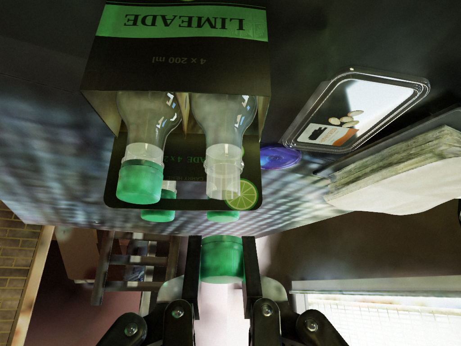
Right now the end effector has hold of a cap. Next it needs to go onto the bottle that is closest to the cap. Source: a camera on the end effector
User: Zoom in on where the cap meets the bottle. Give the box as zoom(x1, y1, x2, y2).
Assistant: zoom(130, 150, 300, 320)
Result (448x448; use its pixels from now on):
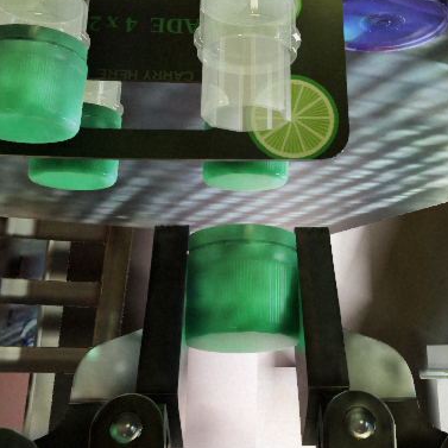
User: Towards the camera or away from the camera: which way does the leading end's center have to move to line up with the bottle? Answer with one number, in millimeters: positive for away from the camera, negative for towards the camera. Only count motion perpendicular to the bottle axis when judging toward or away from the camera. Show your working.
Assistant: Leading end at (242, 242), bottle at (246, 118)
Gap along the axis ≈ 27.9 mm
Pushed straight on, it lands at (244, 121)
Its miss has a component of 2.8 px away from the camera
Scale that way ≈ 1.36 px/mm
Offset = 2.8 / 1.36 = 2.1 mm
Answer: -2.1
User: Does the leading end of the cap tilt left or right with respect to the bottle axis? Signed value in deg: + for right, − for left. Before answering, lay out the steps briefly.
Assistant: Leading end at (242, 242)
20 mm back along its center line: (242, 339)
If it were straight, that would be at (241, 341)
The difference has a component of 1.0 px right
At about 4.88 px/mm, that's 1.0 / 4.88 = 0.2 mm
Its rear end leans asin(0.2 / 20) = 1° that way, so its leading end points left
Answer: -1
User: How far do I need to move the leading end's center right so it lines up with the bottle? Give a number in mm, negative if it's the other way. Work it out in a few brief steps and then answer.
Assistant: Leading end at (242, 242), bottle at (246, 118)
Gap along the axis ≈ 27.9 mm
Pushed straight on, it lands at (244, 121)
Its miss has a component of 2.2 px left
Scale that way ≈ 4.29 px/mm
Offset = 2.2 / 4.29 = 0.5 mm
Answer: +0.5
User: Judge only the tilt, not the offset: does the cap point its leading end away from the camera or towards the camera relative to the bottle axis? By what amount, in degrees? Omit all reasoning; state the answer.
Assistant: away, 9 deg
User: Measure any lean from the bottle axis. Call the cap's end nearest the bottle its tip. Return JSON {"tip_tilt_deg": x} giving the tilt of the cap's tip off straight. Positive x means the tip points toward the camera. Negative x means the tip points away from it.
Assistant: {"tip_tilt_deg": -9}
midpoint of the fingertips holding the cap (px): (241, 251)
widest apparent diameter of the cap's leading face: 116 px
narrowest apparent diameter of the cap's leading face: 36 px
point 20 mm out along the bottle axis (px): (245, 204)
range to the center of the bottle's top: 16.2 cm
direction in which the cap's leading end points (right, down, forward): [-0.01, -0.84, 0.54]
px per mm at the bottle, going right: 4.3
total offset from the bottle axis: 2.1 mm
